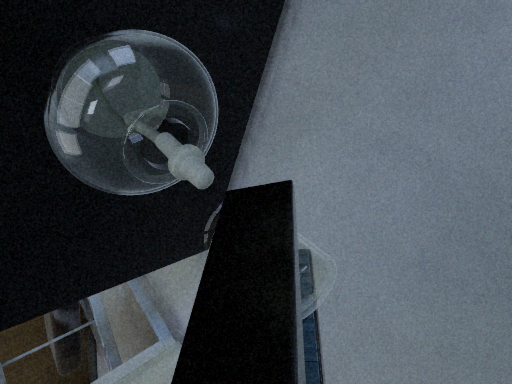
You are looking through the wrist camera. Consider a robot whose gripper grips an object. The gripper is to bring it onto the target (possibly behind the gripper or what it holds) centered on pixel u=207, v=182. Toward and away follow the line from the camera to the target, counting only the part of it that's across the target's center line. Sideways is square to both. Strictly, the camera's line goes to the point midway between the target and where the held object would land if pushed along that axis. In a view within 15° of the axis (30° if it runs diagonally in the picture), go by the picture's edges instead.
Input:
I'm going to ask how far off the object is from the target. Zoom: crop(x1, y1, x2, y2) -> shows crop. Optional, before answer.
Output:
crop(170, 130, 300, 260)
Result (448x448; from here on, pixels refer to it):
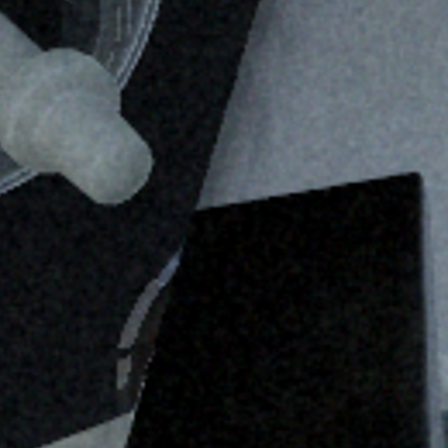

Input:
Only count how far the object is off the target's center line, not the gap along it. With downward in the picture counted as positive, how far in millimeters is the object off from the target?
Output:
+3.5 mm

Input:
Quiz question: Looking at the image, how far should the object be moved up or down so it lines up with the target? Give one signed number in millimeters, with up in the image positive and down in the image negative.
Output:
+3.5 mm

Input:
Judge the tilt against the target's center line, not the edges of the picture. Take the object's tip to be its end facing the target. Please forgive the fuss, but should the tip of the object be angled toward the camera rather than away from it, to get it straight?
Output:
Yes

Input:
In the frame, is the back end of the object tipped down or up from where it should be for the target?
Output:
up

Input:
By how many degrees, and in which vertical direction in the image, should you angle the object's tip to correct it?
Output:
1.8° up

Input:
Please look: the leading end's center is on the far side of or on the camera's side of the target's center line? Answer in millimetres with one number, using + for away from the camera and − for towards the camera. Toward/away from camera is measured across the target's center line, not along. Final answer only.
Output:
3.0

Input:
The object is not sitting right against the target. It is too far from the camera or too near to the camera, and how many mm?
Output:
Too far from the camera, by 3.0 mm.
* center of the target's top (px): x=128, y=180
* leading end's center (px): x=245, y=334
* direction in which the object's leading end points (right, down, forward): [-0.57, -0.40, 0.71]
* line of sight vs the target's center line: 50.6°
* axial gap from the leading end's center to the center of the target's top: 26.8 mm
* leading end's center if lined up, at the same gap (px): x=257, y=304
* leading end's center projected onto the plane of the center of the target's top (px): x=119, y=209
